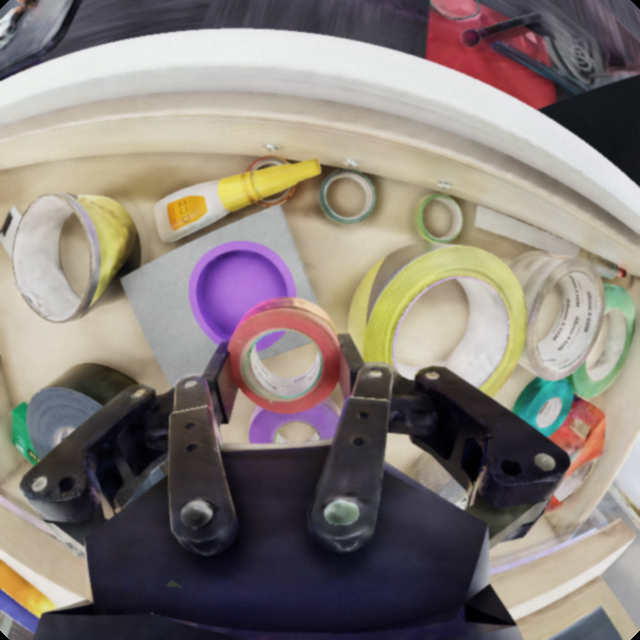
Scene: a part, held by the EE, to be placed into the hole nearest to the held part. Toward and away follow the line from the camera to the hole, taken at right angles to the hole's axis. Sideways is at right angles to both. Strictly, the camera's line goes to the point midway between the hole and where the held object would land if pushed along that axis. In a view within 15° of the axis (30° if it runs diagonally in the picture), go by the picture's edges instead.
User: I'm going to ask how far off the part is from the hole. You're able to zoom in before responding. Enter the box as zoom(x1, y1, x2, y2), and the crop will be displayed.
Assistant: zoom(120, 190, 470, 540)
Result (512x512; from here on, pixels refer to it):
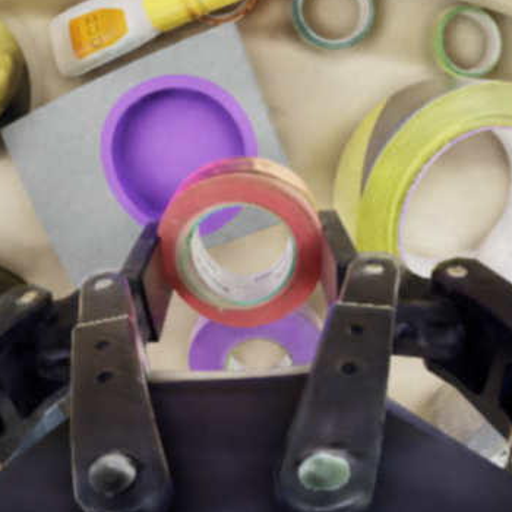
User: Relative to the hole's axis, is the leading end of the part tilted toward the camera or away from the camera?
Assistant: Toward
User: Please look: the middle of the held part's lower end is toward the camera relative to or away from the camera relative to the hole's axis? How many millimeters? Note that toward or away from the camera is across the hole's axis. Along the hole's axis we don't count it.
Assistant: Away, 4.1 mm
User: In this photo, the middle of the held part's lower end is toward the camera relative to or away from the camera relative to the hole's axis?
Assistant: Away
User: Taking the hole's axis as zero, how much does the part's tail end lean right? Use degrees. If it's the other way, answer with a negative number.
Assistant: 3
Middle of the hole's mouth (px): (176, 159)
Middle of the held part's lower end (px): (243, 232)
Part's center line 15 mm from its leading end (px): (242, 254)
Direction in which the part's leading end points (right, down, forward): [-0.08, -0.34, 0.94]
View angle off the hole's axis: 16°
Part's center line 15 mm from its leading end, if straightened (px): (241, 250)
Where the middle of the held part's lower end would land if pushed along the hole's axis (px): (247, 201)
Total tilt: 4°
